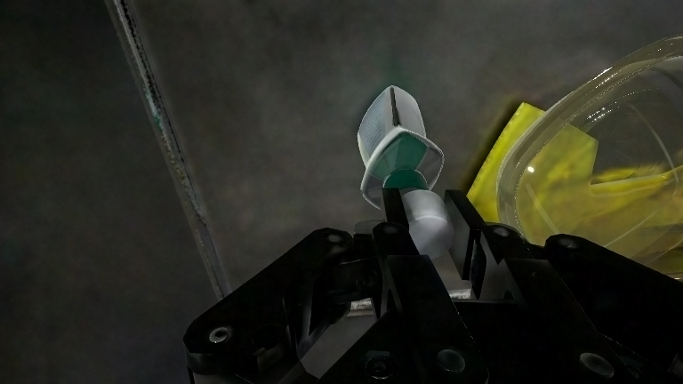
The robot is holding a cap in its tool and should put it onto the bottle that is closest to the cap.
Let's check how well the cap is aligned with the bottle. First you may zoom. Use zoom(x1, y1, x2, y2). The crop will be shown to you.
zoom(360, 160, 460, 260)
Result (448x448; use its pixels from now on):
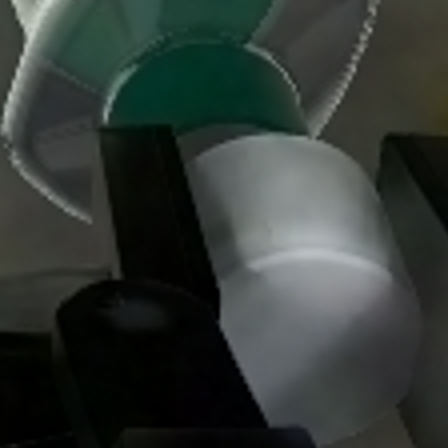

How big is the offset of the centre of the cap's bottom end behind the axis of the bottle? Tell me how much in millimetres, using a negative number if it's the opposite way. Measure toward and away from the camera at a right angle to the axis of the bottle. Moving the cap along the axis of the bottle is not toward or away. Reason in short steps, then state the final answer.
Leading end at (262,232), bottle at (224,208)
Gap along the axis ≈ 1.0 mm
Pushed straight on, it lands at (260,227)
Its miss has a component of 28.2 px away from the viewer
Scale that way ≈ 8.83 px/mm
Offset = 28.2 / 8.83 = 3.2 mm
=> 3.2

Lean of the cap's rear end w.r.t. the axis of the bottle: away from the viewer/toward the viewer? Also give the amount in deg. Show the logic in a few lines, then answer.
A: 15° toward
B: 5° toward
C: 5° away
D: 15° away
Leading end at (262,232)
10 mm back along its center line: (280,296)
If it were straight, that would be at (279,289)
The difference has a component of 7.6 px away from the viewer
At about 9.1 px/mm, that's 7.6 / 9.1 = 0.8 mm
Its rear end leans asin(0.8 / 10) = 5° that way, so its leading end points toward the viewer
=> C
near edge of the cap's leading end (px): (235,138)
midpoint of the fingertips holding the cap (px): (259,240)
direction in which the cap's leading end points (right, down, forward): [0.00, -0.54, 0.84]
